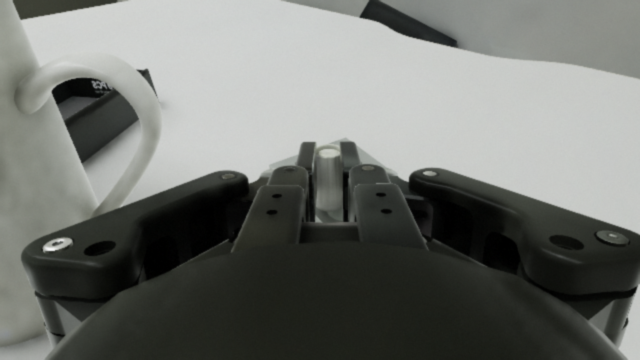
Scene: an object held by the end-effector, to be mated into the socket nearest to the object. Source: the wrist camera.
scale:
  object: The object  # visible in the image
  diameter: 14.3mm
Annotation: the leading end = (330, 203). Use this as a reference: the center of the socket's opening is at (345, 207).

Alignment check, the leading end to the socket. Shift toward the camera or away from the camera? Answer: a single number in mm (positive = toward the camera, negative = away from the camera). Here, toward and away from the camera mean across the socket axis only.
2.5
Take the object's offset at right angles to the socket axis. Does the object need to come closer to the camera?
Yes.
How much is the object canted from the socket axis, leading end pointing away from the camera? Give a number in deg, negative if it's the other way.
-6
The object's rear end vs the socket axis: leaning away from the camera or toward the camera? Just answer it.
Away
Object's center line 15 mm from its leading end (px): (329, 175)
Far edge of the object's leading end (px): (330, 194)
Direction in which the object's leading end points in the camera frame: [0.04, 0.85, 0.52]
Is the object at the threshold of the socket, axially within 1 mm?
Yes
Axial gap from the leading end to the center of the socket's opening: 0.7 mm
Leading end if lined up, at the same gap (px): (345, 206)
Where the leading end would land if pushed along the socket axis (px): (330, 204)
